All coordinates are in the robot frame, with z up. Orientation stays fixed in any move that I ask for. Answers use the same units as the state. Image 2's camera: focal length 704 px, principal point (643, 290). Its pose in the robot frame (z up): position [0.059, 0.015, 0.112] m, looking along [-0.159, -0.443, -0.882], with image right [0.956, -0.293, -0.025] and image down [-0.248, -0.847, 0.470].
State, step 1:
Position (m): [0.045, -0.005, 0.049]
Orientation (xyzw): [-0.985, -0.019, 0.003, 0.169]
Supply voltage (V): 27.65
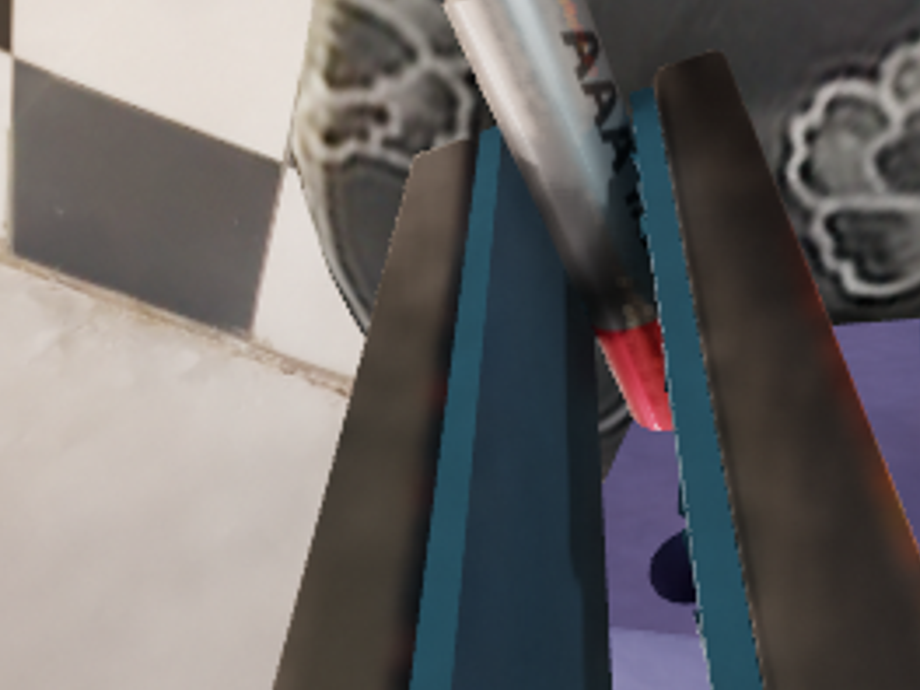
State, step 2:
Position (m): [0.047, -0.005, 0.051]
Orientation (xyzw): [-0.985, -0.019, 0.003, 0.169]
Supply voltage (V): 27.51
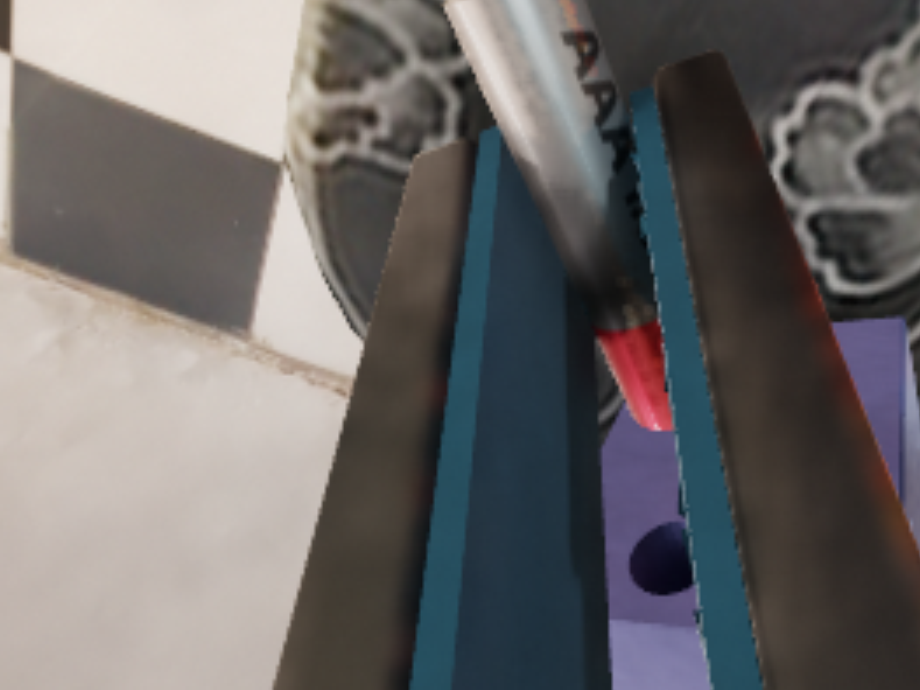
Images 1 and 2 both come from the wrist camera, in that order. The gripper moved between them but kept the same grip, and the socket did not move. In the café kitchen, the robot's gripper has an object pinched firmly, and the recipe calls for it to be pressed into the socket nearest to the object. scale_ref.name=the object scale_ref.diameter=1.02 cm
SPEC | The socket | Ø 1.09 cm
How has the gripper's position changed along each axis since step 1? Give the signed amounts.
[0.002, 0.000, 0.002]
